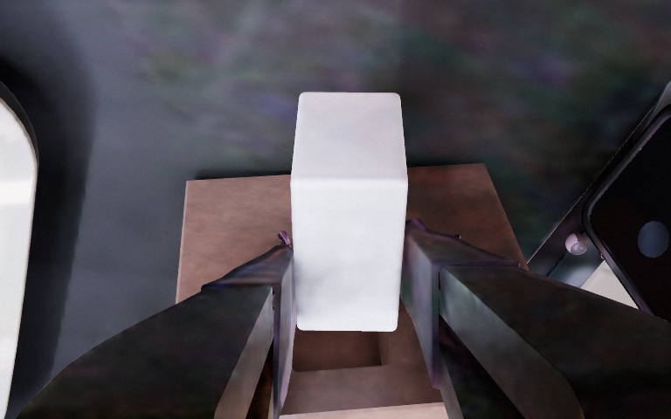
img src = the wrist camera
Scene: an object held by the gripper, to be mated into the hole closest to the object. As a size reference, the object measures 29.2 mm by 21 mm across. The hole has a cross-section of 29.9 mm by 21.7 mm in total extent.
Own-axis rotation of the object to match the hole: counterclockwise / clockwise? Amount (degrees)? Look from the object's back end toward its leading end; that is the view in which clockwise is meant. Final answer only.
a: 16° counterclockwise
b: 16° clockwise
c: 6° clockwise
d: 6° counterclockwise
d
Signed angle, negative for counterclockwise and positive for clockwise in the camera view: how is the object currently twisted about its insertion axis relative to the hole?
6°
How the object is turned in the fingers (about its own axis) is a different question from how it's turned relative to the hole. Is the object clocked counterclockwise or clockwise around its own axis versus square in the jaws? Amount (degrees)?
4° clockwise
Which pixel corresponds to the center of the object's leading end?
(347, 279)
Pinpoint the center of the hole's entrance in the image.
(335, 314)
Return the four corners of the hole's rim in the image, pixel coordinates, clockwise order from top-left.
(282, 269), (376, 263), (396, 364), (288, 372)
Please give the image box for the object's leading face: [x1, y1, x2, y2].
[296, 233, 397, 334]
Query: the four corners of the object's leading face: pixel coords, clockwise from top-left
(303, 233), (391, 234), (397, 334), (296, 332)
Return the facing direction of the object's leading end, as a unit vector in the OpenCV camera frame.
[0.00, 0.77, 0.63]
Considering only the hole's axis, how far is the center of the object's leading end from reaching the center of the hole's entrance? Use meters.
0.0100 m
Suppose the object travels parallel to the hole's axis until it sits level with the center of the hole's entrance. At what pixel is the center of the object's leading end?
(346, 313)
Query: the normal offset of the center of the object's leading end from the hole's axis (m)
0.0025
